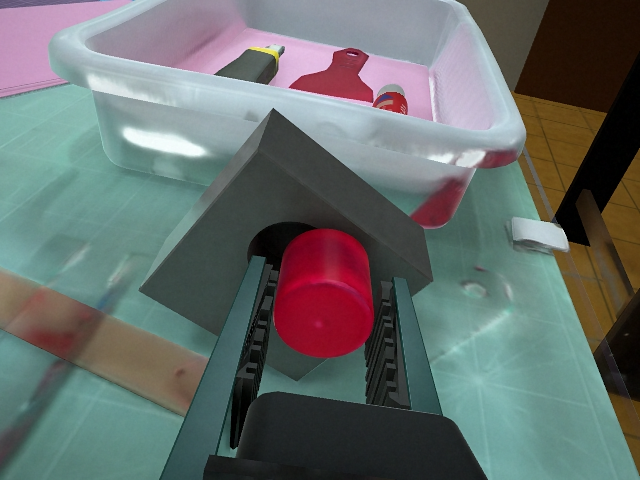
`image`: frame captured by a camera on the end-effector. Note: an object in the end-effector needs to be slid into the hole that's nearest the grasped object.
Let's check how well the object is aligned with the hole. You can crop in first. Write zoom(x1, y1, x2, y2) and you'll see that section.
zoom(220, 180, 460, 420)
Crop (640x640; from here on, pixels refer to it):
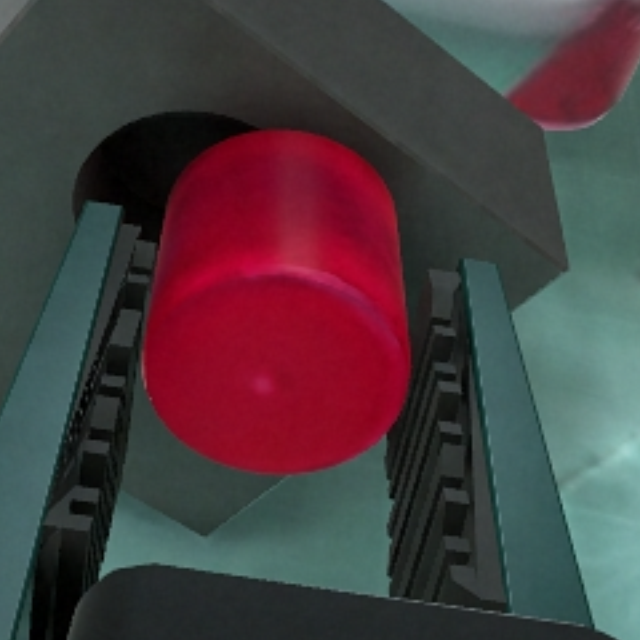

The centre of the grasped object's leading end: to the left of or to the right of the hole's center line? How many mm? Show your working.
Leading end at (280, 226), hole at (193, 211)
Gap along the axis ≈ 1.8 mm
Pushed straight in, it lands at (281, 217)
Its miss has a component of 87.4 px right
Scale that way ≈ 7.99 px/mm
Offset = 87.4 / 7.99 = 10.9 mm
So: right, 10.9 mm

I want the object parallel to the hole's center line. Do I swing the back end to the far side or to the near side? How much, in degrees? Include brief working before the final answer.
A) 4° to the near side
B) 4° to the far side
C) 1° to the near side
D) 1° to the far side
If it were straight, the object would be seen about 39° from end-on
It's seen about 35° from end-on
Its back end leans 39 - 35 = 4° to the near side, so its leading end points to the far side
So: B
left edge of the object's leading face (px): (164, 211)
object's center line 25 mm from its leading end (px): (270, 360)
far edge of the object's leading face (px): (266, 315)
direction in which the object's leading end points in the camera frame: [0.05, -0.54, 0.84]
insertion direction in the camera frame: [0.06, -0.59, 0.81]
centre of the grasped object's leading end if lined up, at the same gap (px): (192, 220)
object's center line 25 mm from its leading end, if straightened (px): (267, 371)
